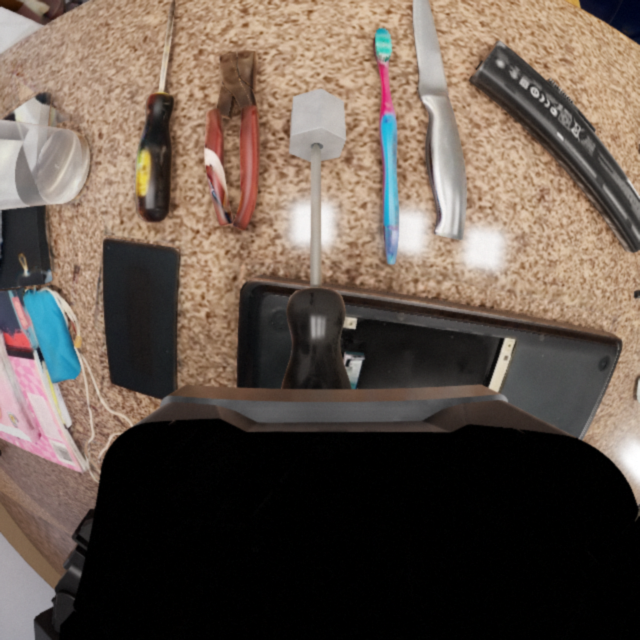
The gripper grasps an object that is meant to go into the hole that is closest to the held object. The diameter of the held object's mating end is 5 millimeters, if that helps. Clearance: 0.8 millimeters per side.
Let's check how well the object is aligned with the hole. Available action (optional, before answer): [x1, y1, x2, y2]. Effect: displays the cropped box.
[260, 100, 360, 200]
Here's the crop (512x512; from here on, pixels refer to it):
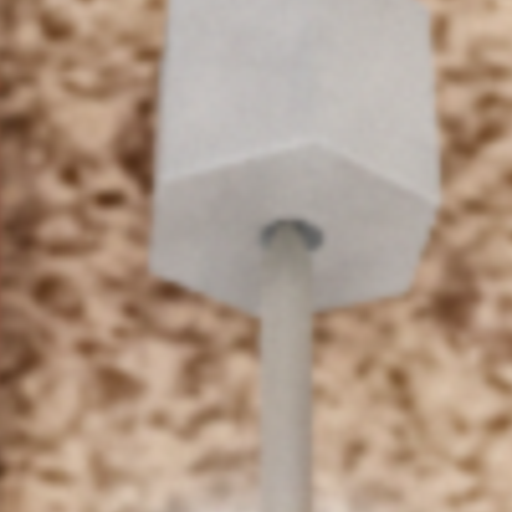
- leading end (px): (286, 223)
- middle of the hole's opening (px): (291, 238)
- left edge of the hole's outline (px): (258, 238)
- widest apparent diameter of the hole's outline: 66 px
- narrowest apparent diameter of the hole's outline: 38 px
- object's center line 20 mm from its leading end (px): (287, 386)
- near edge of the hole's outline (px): (291, 218)
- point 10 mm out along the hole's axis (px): (291, 314)
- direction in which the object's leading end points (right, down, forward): [-0.01, -1.00, 0.10]

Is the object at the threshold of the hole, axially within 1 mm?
yes
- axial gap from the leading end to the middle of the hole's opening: 1 mm
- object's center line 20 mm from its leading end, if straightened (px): (287, 383)
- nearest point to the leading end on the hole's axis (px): (291, 243)
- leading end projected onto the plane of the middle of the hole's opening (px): (286, 218)

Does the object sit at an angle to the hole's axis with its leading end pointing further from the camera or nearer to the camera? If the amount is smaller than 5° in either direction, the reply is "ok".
ok

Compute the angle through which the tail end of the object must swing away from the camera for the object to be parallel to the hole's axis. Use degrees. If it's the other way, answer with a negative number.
-2

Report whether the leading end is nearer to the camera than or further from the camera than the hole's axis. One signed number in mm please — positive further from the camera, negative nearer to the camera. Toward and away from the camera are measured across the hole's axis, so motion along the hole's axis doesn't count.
-3

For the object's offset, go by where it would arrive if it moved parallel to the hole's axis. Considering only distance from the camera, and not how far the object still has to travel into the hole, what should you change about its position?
Move it farther from the camera
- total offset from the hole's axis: 3 mm
